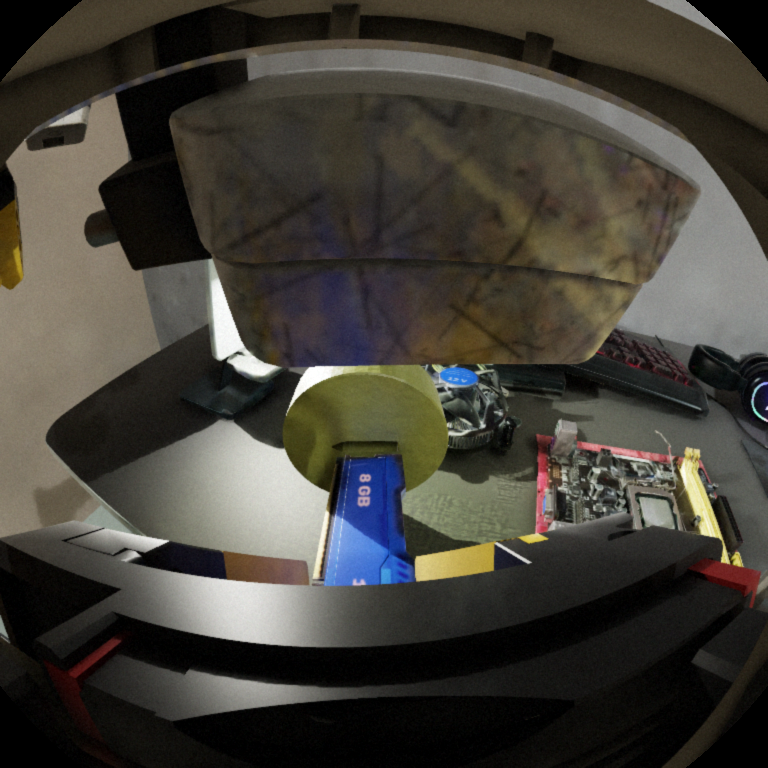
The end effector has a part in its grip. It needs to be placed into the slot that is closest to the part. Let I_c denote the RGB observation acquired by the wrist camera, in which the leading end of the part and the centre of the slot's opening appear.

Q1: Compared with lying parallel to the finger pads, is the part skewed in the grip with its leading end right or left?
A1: right
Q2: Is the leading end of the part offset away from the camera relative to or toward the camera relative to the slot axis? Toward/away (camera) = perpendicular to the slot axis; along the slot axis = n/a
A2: away
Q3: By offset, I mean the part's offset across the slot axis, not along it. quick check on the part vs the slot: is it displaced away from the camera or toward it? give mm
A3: away from the camera, 5.6 mm
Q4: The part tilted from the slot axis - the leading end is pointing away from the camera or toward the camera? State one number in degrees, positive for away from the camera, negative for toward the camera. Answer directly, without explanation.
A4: 11
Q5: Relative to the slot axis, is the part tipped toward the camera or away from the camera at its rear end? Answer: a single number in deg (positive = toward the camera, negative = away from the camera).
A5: 11
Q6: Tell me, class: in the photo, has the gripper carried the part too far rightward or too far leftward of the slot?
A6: It has carried it too far rightward.
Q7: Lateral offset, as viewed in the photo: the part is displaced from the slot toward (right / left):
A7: Right
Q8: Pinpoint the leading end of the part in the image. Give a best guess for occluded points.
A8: (368, 458)
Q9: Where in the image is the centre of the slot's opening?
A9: (365, 446)
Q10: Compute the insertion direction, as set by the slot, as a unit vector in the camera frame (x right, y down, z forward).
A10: [-0.02, -0.51, 0.86]
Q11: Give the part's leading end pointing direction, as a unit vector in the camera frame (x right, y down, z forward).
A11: [-0.01, -0.33, 0.95]
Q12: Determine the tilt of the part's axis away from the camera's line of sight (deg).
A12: 32°
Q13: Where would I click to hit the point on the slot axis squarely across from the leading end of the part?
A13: (365, 449)
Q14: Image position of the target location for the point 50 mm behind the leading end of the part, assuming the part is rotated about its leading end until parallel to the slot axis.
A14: (367, 541)
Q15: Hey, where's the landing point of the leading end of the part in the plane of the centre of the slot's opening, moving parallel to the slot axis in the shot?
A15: (369, 455)
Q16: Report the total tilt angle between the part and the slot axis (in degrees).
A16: 12°
